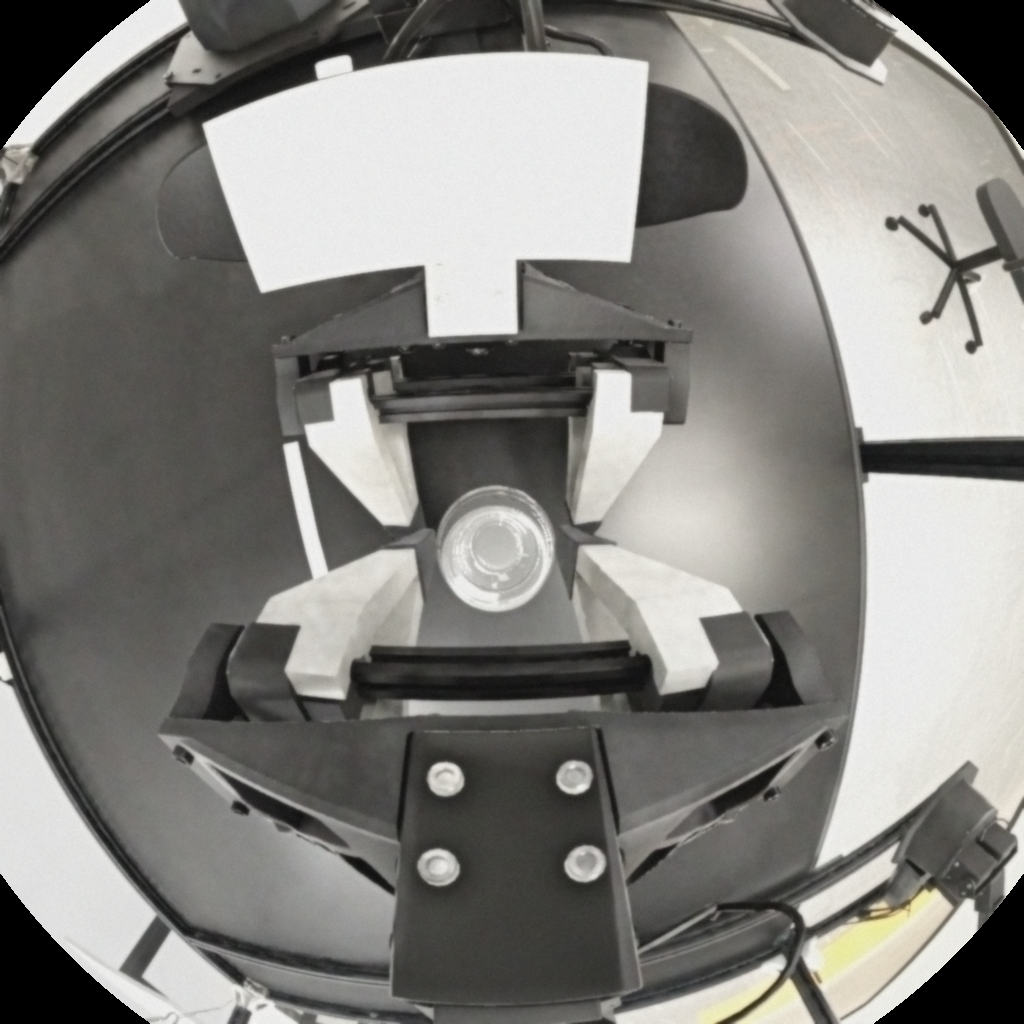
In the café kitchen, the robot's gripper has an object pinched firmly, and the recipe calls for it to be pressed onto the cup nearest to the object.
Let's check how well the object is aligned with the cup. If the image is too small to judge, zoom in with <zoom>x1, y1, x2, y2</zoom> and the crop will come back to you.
<zoom>400, 410, 640, 650</zoom>
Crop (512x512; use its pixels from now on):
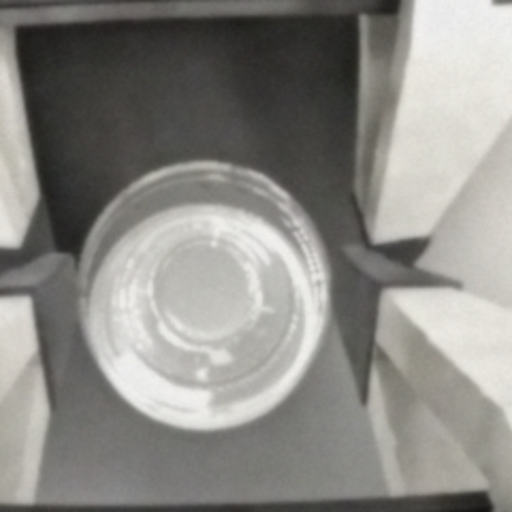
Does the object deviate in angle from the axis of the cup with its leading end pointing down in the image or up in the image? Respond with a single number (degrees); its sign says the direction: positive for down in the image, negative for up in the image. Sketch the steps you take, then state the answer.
Leading end at (204, 294)
10 mm back along its center line: (204, 301)
If it were straight, that would be at (203, 304)
The difference has a component of 2.5 px up in the image
At about 5.67 px/mm, that's 2.5 / 5.67 = 0.4 mm
Its tail end leans asin(0.4 / 10) = 2° that way, so its leading end points down in the image
So: 2
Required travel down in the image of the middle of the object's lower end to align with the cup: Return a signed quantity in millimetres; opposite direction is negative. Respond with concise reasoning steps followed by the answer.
Leading end at (204, 294), cup at (203, 320)
Gap along the axis ≈ 4.2 mm
Pushed straight on, it lands at (204, 290)
Its miss has a component of 30.8 px up in the image
Scale that way ≈ 5.19 px/mm
Offset = 30.8 / 5.19 = 5.9 mm
So: 5.9
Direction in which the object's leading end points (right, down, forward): [-0.04, -0.05, 1.00]
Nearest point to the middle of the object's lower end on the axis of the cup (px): (203, 325)
